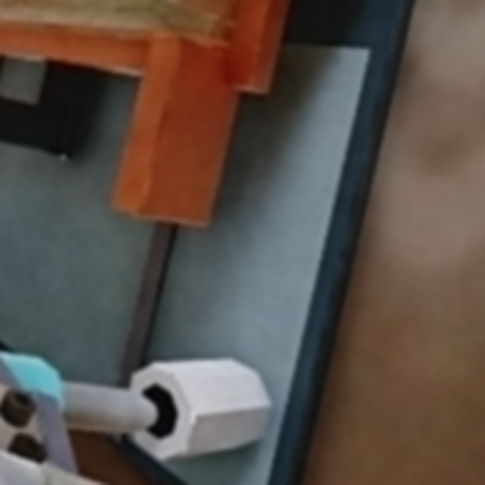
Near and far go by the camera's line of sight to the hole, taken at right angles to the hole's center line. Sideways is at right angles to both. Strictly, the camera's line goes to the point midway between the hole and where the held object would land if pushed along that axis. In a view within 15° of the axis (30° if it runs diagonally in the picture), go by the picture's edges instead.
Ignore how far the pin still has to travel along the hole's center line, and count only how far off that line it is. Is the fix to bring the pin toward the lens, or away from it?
Away from the lens, 2 mm.
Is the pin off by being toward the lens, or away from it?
Toward the lens, 2 mm.
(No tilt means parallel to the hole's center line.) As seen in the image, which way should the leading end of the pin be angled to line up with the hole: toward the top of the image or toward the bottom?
top
